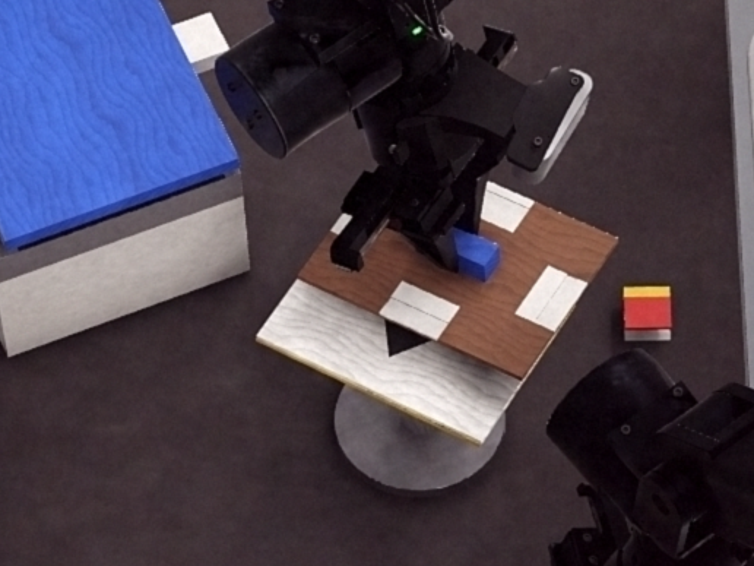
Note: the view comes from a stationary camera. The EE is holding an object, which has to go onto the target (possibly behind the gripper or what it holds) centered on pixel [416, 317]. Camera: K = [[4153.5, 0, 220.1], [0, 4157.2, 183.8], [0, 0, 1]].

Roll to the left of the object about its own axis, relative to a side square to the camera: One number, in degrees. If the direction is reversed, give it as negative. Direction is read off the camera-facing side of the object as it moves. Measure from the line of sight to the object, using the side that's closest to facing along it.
+34
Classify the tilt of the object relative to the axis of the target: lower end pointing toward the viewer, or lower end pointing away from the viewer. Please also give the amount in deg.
toward, 1°
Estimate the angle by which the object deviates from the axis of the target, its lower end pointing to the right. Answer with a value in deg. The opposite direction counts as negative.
+1
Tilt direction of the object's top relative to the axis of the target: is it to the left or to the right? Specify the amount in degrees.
left, 1°
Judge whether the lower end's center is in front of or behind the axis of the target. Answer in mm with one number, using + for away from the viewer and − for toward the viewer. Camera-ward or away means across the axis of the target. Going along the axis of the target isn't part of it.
+23.2
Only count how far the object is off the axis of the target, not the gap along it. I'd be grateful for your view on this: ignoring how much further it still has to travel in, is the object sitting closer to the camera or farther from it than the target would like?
farther
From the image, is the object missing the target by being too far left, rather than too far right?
No
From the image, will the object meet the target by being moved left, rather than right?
Yes
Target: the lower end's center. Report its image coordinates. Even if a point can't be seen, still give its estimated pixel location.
(458, 260)
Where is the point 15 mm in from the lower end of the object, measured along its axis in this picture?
(456, 244)
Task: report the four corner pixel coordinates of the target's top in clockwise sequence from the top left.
(354, 198), (577, 299), (481, 442), (255, 335)
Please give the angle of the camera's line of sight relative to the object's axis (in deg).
37°
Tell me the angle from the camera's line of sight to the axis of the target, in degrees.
35°
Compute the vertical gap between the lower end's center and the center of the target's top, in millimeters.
18.9 mm
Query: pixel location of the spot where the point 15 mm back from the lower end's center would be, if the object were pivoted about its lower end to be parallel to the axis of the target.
(457, 244)
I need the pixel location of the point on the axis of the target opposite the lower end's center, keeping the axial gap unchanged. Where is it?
(415, 297)
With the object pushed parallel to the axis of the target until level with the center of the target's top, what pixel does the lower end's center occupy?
(458, 281)
